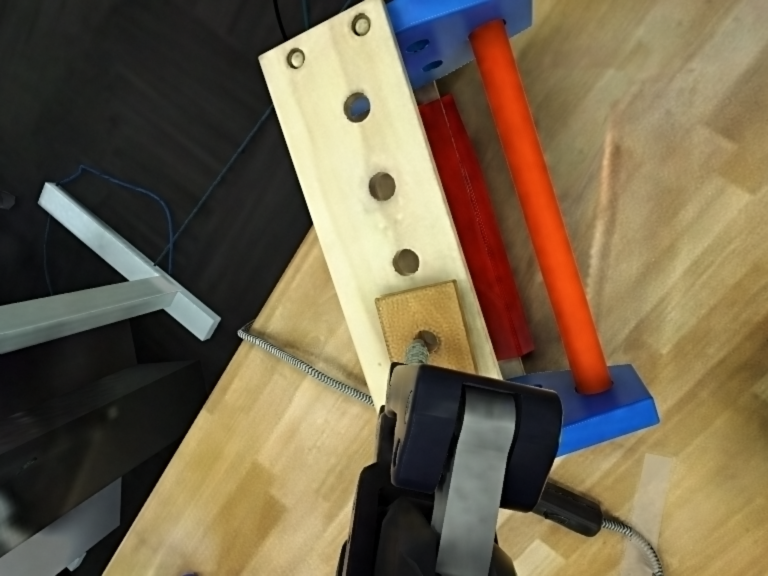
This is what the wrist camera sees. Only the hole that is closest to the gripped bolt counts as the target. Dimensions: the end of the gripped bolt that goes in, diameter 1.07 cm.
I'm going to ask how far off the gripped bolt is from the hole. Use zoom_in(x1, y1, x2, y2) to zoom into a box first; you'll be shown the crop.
zoom_in(370, 300, 470, 400)
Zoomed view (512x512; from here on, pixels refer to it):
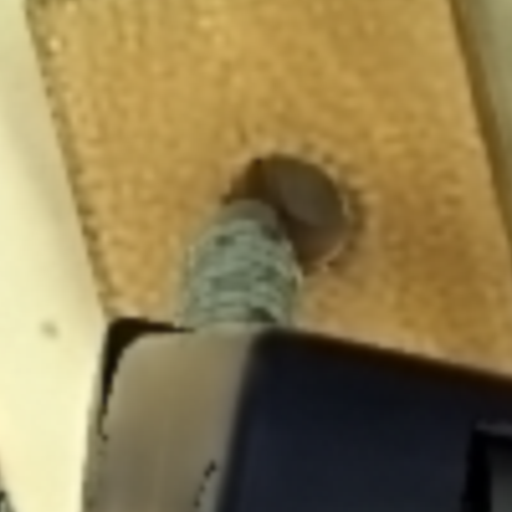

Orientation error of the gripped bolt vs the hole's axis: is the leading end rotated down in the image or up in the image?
up

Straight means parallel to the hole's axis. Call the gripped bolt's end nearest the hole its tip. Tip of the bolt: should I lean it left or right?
Right.

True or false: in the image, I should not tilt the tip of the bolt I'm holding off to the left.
True

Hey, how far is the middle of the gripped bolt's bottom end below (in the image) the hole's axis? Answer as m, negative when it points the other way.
-0.0008
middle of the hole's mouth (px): (284, 218)
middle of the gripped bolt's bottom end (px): (247, 231)
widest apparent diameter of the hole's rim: 126 px
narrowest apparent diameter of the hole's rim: 118 px
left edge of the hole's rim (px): (222, 213)
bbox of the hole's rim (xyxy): [223, 158, 346, 279]
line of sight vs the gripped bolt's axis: 30.1°
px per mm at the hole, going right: 10.2
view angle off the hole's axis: 20.3°
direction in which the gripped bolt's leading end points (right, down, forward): [0.13, -0.39, 0.91]
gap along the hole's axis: 0.0075 m
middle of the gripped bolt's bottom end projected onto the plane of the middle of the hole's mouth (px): (265, 209)
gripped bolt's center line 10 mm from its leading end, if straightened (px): (222, 262)
